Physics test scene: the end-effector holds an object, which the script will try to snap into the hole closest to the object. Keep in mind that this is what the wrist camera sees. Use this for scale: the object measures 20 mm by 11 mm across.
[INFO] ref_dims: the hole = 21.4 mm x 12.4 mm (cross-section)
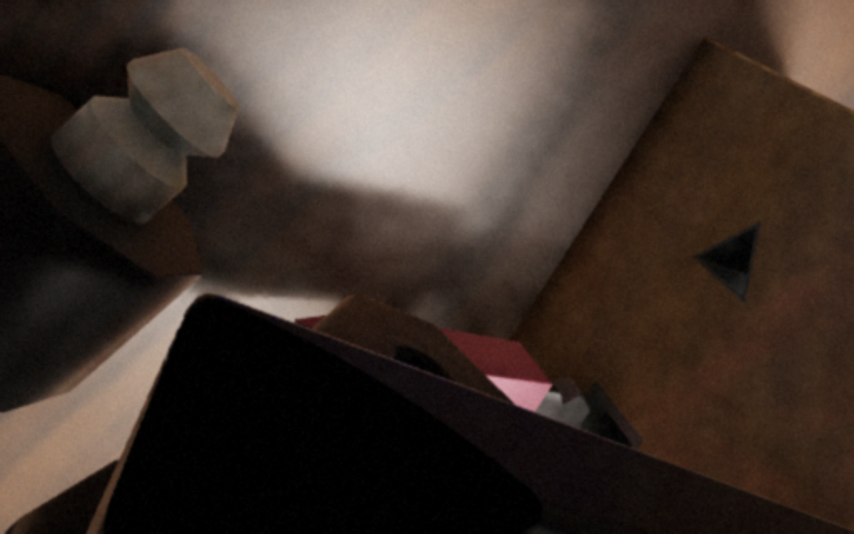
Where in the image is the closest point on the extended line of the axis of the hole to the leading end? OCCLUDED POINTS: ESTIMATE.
[570, 461]
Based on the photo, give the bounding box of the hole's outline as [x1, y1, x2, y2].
[532, 393, 632, 530]
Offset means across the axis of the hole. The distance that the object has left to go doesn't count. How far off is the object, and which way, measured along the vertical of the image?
7.9 mm toward the top
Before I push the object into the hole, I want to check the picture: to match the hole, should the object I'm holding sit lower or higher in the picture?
lower
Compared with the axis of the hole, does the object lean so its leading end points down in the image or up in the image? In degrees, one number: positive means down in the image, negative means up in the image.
-1
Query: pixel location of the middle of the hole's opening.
[579, 462]
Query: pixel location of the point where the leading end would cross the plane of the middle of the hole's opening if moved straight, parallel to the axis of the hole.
[582, 416]
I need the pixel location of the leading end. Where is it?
[573, 415]
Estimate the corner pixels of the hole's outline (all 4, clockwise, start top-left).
[593, 393], [632, 444], [565, 530], [532, 477]
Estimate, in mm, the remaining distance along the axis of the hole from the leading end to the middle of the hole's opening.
2.2 mm
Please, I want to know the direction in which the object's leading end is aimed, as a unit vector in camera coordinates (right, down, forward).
[0.81, 0.19, 0.56]
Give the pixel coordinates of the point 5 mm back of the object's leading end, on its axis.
[553, 413]
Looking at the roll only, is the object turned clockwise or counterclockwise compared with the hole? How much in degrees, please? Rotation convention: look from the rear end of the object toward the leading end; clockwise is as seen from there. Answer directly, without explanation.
2° counterclockwise
